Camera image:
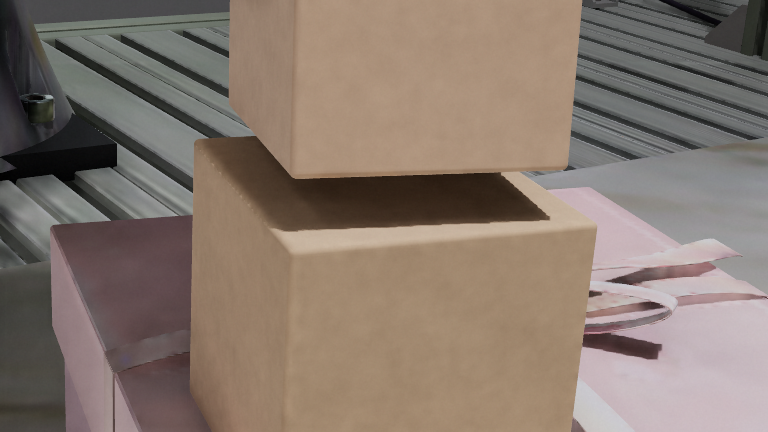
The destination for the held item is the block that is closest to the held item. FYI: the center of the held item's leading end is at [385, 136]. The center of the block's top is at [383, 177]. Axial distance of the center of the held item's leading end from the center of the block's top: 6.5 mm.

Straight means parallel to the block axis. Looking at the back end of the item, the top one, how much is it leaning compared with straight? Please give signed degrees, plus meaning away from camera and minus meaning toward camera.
+3.4°
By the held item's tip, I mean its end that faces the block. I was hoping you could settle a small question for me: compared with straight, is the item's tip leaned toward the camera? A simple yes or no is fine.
Yes
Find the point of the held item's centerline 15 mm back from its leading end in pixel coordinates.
[389, 42]
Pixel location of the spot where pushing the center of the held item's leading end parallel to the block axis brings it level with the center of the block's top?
[382, 175]
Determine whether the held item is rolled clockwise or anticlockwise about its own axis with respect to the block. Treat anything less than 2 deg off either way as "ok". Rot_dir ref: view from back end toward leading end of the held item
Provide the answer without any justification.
Clockwise
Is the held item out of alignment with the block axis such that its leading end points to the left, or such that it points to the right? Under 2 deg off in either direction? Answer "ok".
ok
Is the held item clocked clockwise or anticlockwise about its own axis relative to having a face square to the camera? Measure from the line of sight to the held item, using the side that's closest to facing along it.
Anticlockwise
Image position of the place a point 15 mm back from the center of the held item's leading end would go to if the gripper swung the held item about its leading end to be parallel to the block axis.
[391, 43]
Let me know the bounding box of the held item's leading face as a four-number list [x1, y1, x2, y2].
[227, 103, 569, 180]
